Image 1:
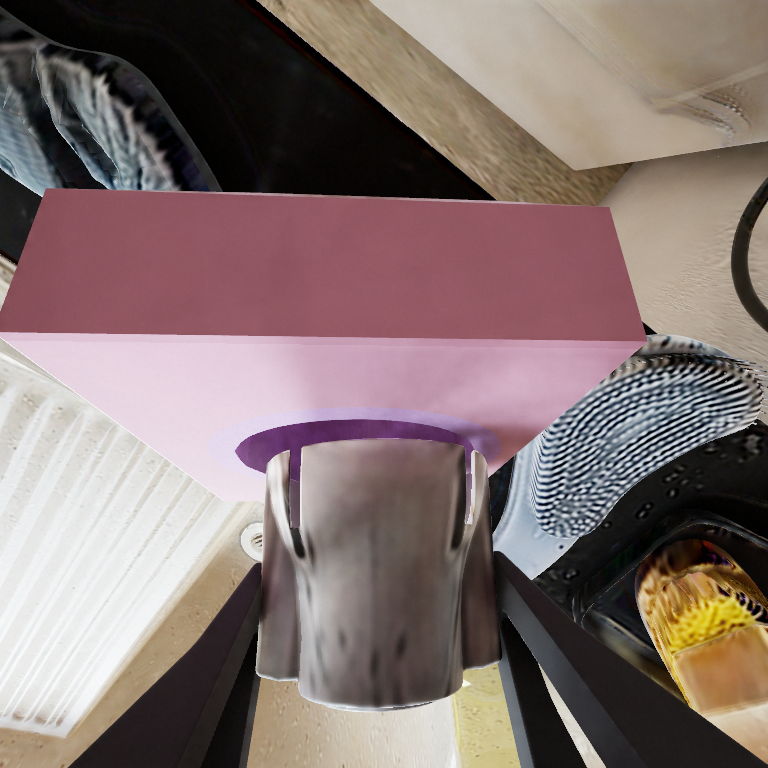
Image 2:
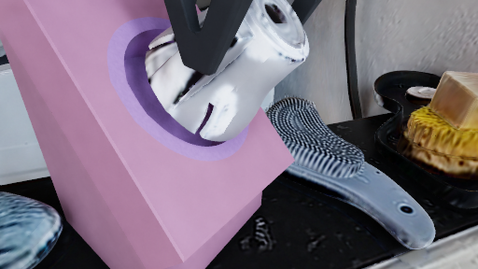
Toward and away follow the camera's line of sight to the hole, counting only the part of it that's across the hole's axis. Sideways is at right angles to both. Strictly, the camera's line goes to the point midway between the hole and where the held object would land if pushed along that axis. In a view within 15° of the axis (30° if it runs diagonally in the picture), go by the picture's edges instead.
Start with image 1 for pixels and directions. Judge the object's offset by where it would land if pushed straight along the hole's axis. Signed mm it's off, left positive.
-5.9 mm
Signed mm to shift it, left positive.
5.9 mm
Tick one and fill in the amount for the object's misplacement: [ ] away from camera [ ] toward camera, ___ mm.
Away from camera, 2.9 mm
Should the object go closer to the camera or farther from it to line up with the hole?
Closer
